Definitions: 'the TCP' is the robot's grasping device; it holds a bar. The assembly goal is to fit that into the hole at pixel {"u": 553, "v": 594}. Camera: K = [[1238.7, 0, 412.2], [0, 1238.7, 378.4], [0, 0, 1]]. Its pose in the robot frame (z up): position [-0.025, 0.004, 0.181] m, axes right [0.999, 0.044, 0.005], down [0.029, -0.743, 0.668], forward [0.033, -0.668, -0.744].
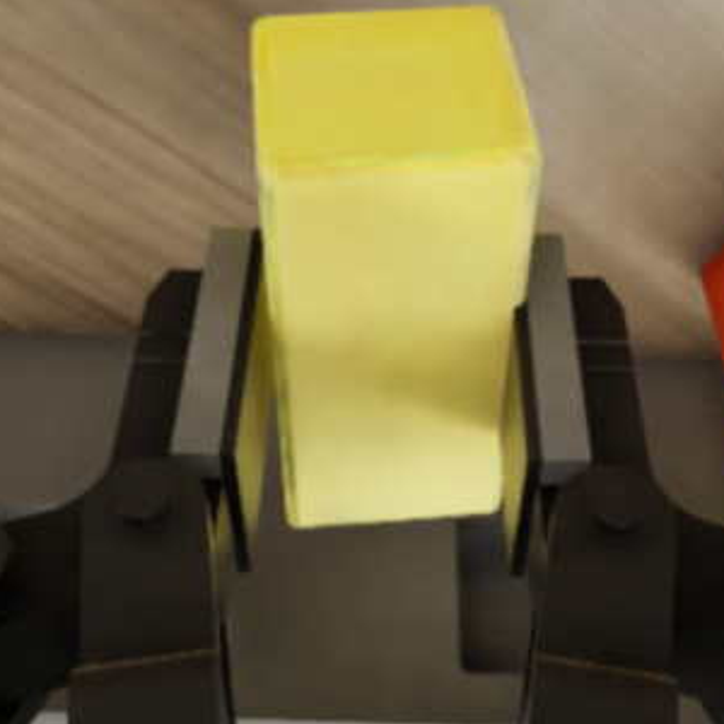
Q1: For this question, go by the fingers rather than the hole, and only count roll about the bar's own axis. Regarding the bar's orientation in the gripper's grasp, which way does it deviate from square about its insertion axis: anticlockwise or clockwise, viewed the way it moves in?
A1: Anticlockwise

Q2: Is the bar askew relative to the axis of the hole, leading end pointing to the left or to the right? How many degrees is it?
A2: right, 1.1 deg

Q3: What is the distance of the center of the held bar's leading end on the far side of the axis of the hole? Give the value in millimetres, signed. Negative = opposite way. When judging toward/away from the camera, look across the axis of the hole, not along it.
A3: 1.0

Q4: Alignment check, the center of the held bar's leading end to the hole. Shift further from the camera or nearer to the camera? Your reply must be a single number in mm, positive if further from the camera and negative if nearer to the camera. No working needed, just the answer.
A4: -1.0

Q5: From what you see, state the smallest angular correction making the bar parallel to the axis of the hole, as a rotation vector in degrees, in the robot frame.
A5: [-5, 0, -2]

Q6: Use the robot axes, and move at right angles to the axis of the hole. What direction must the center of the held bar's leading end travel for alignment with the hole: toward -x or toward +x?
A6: +x

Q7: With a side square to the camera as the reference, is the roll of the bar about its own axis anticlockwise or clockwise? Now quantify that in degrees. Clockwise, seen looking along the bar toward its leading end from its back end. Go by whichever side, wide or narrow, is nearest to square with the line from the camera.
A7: anticlockwise, 6.2 deg

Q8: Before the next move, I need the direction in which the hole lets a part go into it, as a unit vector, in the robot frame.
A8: [-0.01, -1.00, 0.00]

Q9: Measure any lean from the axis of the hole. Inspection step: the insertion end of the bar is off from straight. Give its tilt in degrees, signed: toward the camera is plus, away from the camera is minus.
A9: -5.6°

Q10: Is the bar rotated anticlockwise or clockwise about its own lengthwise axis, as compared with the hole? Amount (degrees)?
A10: anticlockwise, 7.0 deg

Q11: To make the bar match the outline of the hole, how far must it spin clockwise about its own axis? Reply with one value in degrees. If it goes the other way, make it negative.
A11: 7.0
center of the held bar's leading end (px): [385, 443]
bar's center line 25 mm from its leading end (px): [386, 319]
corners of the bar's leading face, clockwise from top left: [279, 377], [470, 364], [501, 516], [288, 534]
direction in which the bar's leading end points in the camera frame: [-0.02, 0.68, 0.73]
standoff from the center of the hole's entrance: 27.2 mm
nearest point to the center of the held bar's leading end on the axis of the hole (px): [578, 474]
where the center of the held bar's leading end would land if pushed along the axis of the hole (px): [378, 565]
